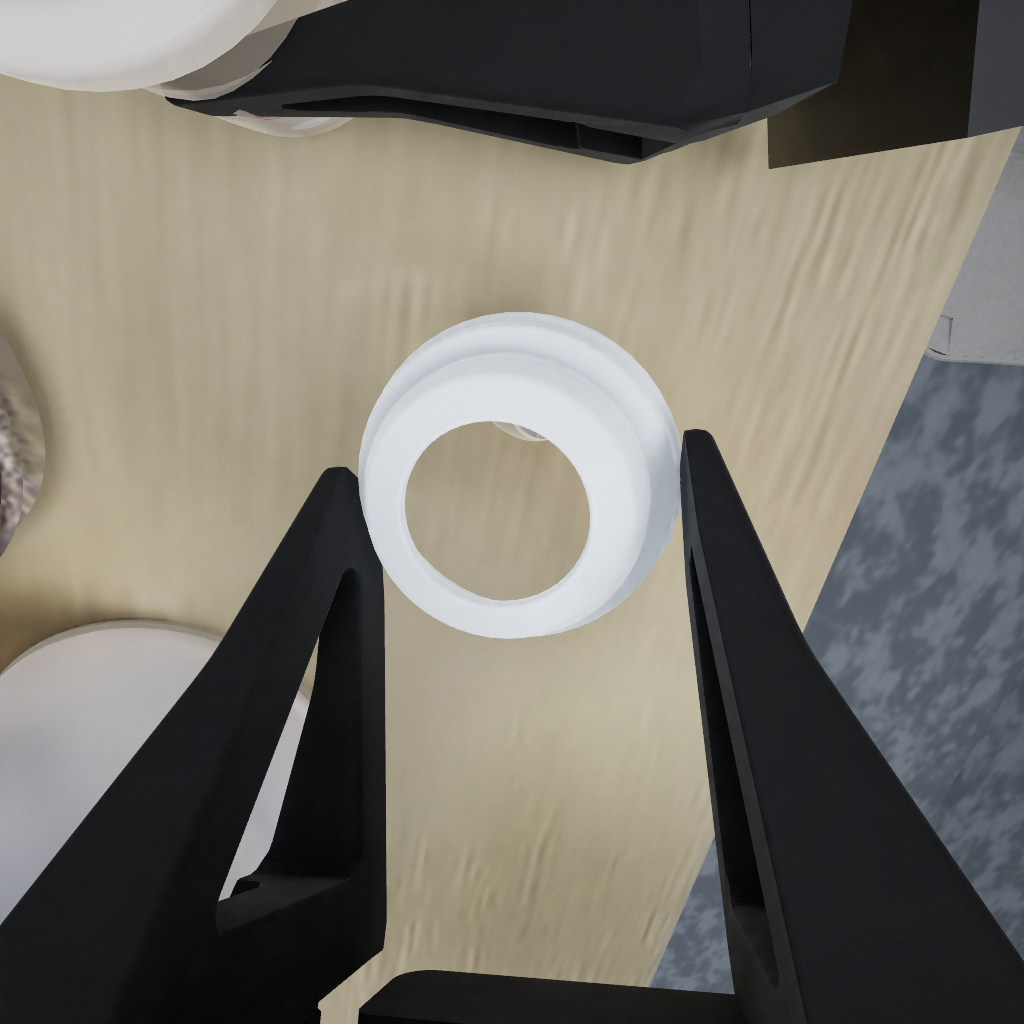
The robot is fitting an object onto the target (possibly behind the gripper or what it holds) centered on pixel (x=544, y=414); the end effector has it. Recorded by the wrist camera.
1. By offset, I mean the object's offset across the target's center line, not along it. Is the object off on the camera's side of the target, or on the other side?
the other side
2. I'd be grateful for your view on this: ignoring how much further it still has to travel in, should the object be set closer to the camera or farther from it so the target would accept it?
closer
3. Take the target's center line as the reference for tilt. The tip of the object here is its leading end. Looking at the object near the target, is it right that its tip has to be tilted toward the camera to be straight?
Yes
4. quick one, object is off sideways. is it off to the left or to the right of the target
to the left
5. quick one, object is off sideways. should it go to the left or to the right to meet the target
to the right
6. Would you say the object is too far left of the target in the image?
Yes
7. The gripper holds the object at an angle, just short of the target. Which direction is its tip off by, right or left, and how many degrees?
Right, 9.4 degrees
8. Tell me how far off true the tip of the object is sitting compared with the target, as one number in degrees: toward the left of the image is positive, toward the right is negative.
-9.4°
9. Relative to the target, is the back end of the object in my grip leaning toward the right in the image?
No
